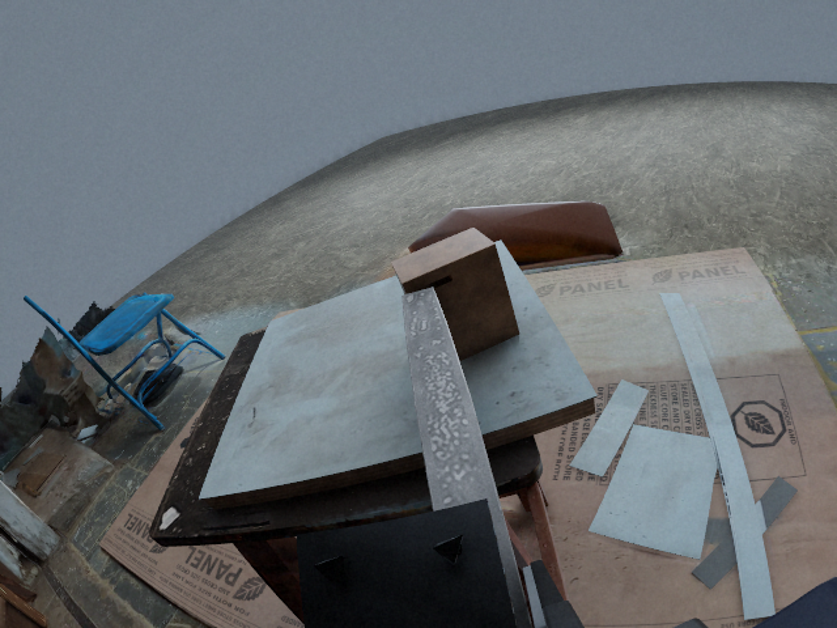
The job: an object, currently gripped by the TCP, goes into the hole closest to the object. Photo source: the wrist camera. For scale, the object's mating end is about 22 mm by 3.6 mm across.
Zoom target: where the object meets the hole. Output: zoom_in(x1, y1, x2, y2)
zoom_in(340, 240, 480, 380)
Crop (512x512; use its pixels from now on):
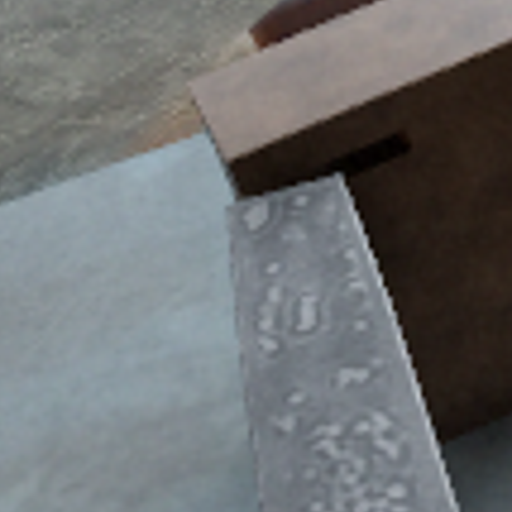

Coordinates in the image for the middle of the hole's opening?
[347, 166]

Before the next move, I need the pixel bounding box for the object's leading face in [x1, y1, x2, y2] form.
[224, 172, 345, 218]

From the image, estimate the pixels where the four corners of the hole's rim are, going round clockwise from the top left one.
[281, 182], [406, 128], [413, 150], [289, 203]

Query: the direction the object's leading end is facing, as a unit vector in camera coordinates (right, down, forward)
[-0.16, -0.69, 0.70]

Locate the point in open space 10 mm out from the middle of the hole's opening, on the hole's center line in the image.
[364, 189]

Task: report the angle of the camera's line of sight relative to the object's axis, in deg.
42°

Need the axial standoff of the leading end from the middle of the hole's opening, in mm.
3.4 mm

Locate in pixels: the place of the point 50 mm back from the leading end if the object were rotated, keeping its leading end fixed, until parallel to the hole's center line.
[367, 341]

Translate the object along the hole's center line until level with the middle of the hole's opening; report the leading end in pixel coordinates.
[280, 187]

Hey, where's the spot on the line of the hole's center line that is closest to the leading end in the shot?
[353, 173]

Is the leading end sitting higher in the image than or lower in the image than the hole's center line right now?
Lower

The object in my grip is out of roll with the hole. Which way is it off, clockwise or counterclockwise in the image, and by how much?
Clockwise, by 4°.

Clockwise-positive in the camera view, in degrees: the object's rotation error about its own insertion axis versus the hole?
4°

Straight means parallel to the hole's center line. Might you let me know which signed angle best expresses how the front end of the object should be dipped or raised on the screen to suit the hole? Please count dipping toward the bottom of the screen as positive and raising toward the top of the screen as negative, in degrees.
+18°

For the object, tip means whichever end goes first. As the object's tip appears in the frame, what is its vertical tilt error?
Tip tilted up

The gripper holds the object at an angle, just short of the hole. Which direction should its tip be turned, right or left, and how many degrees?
Left, 3 degrees
